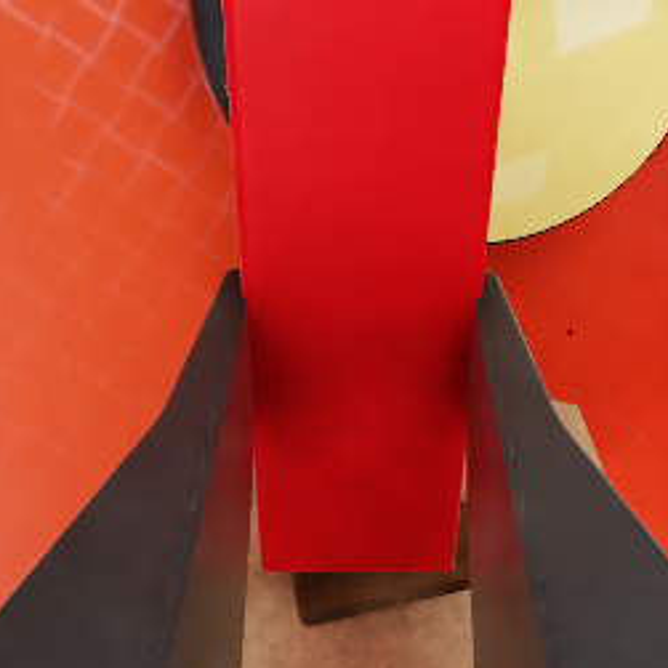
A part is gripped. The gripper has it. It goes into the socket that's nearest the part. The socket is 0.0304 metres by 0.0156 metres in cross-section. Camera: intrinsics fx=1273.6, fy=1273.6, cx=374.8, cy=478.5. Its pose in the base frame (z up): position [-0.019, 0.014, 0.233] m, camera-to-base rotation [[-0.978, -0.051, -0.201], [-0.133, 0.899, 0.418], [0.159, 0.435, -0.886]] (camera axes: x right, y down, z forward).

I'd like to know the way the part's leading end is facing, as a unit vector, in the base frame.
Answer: [-0.16, 0.93, -0.34]
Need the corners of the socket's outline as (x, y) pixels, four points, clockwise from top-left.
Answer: (282, 542), (470, 499), (497, 582), (301, 628)
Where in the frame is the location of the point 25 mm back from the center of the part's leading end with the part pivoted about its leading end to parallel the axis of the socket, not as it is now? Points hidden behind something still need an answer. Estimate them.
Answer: (340, 444)
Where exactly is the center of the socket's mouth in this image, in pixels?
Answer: (388, 562)
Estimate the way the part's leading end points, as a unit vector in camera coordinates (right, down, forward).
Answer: [-0.02, 0.69, 0.72]
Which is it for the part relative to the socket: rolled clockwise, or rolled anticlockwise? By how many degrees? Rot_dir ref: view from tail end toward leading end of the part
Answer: 11° clockwise
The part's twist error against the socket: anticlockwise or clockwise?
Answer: The twist error is clockwise.
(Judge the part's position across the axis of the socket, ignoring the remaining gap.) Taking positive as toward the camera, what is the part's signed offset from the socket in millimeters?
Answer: -1 mm
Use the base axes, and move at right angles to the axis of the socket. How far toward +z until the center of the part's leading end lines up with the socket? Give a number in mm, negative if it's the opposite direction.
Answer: 1
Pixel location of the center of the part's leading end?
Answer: (356, 540)
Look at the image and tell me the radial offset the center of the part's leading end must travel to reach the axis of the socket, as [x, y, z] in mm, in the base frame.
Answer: [-4.1, -0.5, 1.4]
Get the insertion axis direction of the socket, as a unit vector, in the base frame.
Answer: [-0.27, 0.84, -0.47]
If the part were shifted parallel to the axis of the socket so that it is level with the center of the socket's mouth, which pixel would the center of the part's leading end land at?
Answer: (360, 559)
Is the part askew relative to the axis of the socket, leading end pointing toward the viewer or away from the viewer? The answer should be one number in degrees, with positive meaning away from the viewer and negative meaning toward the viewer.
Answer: -9
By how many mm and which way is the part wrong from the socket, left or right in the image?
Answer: 4 mm left
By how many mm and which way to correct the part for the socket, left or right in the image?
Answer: 4 mm right
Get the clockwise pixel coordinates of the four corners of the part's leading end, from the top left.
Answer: (263, 507), (448, 506), (454, 576), (260, 576)
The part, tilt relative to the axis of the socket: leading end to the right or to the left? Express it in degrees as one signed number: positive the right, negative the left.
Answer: -7
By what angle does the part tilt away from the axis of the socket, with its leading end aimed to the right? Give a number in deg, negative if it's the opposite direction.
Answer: -7
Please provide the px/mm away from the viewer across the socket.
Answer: 5.6
